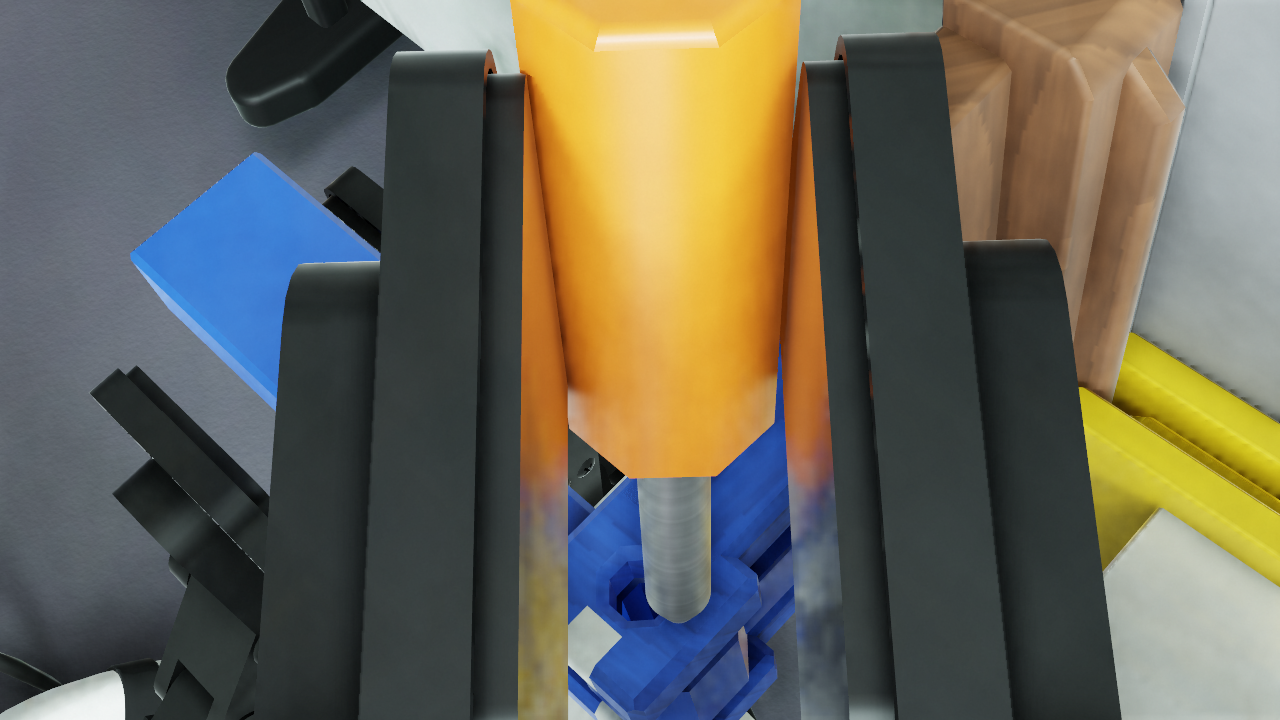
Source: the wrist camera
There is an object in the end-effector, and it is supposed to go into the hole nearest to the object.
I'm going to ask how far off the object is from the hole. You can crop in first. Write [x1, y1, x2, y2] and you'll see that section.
[520, 370, 870, 720]
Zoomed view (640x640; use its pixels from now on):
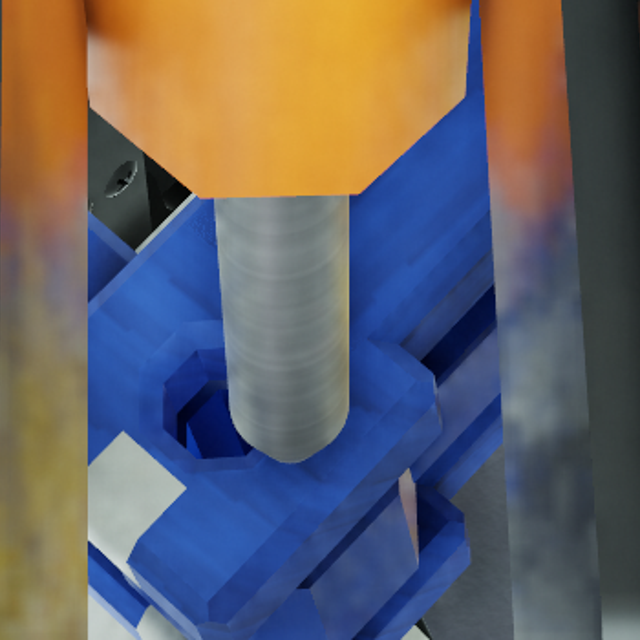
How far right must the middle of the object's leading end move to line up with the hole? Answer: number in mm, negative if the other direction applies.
-2.9
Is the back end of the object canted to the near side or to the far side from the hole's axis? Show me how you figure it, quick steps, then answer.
If it were straight, the object would be seen about 22° from end-on
It's seen about 26° from end-on
Its back end leans 26 - 22 = 4° to the far side, so its leading end points to the near side
Final answer: Far side
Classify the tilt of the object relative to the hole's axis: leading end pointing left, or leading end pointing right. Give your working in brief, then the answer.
Leading end at (290, 438)
30 mm back along its center line: (278, 122)
If it were straight, that would be at (204, 182)
The difference has a component of 90.8 px right
At about 23.63 px/mm, that's 90.8 / 23.63 = 3.8 mm
Its back end leans asin(3.8 / 30) = 7° that way, so its leading end points left
Final answer: Left
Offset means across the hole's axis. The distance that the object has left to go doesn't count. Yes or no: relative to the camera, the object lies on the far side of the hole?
No
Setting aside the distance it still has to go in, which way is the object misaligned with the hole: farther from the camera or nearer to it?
Nearer
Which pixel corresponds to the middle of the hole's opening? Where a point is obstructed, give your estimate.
(217, 394)
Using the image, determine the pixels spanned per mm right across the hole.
18.1
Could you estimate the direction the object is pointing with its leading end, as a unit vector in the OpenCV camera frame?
[0.04, 0.58, 0.81]
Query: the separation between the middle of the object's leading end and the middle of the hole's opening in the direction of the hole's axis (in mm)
8.2 mm
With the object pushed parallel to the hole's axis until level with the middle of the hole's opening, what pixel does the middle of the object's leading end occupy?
(308, 493)
